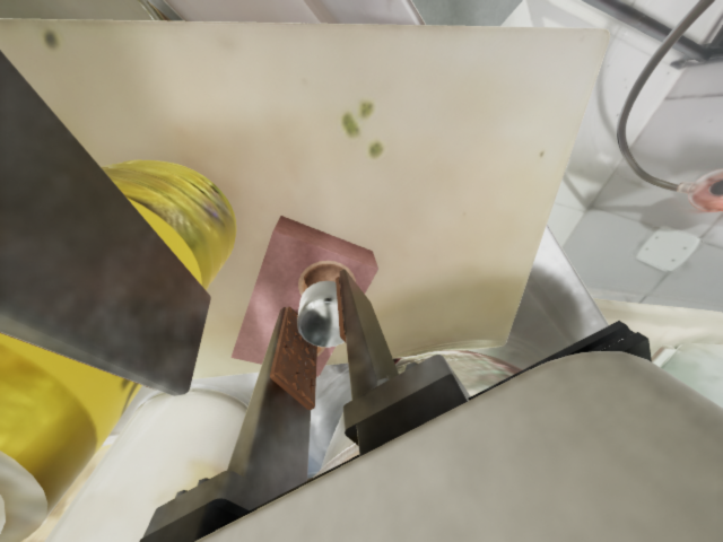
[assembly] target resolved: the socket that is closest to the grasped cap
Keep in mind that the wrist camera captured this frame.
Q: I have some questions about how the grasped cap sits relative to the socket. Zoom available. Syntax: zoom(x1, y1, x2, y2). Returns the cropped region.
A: zoom(270, 240, 390, 360)
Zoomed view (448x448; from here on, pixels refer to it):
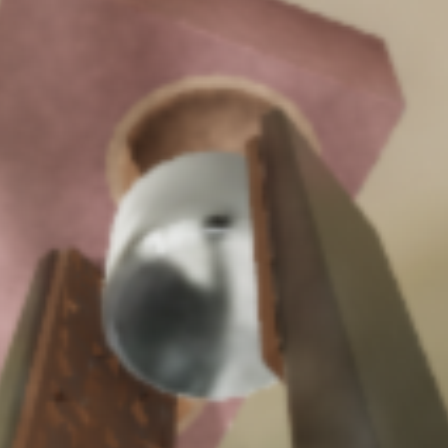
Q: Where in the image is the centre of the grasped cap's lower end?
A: (214, 239)
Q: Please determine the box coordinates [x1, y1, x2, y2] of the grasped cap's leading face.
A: [111, 150, 313, 320]
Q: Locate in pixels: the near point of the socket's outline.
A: (215, 86)
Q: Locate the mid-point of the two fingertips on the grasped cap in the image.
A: (210, 249)
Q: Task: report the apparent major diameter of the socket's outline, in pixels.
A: 191 px
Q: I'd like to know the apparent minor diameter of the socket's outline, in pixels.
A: 160 px
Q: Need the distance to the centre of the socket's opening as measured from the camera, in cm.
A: 16.4 cm
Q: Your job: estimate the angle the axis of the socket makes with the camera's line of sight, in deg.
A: 32 degrees
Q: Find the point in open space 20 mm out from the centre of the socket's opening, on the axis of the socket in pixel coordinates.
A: (215, 244)
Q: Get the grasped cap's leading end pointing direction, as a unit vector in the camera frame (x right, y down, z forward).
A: [-0.12, -0.43, 0.89]
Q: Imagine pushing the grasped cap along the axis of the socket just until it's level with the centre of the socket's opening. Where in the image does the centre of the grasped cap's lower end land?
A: (214, 182)
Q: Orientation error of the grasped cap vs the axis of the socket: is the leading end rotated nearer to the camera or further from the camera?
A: further
